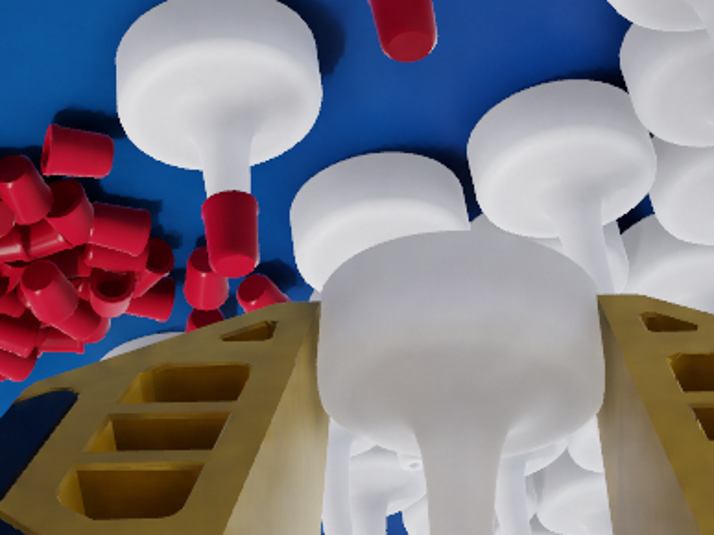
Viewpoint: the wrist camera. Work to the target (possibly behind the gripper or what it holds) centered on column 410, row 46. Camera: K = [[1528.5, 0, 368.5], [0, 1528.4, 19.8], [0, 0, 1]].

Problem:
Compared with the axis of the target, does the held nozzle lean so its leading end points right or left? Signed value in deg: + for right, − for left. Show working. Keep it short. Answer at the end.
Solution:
Leading end at (459, 308)
20 mm back along its center line: (461, 475)
If it were straight, that would be at (492, 472)
The difference has a component of 31.7 px left
At about 9.55 px/mm, that's 31.7 / 9.55 = 3.3 mm
Its rear end leans asin(3.3 / 20) = 9° that way, so its leading end points right
=> 9
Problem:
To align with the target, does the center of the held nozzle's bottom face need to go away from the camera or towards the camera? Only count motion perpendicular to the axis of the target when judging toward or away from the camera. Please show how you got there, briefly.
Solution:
Leading end at (459, 308), target at (410, 46)
Gap along the axis ≈ 32.9 mm
Pushed straight on, it lands at (415, 88)
Its miss has a component of 41.4 px away from the camera
Scale that way ≈ 5.11 px/mm
Offset = 41.4 / 5.11 = 8.1 mm
=> Towards
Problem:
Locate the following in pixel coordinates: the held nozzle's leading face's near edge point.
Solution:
(444, 229)
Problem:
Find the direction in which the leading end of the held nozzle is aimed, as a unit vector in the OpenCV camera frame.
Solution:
[0.03, -0.75, 0.66]
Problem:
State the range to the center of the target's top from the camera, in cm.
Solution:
18.9 cm
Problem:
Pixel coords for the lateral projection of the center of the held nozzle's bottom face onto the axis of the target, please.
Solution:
(455, 269)
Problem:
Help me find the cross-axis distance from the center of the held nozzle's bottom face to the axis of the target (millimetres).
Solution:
8.1 mm
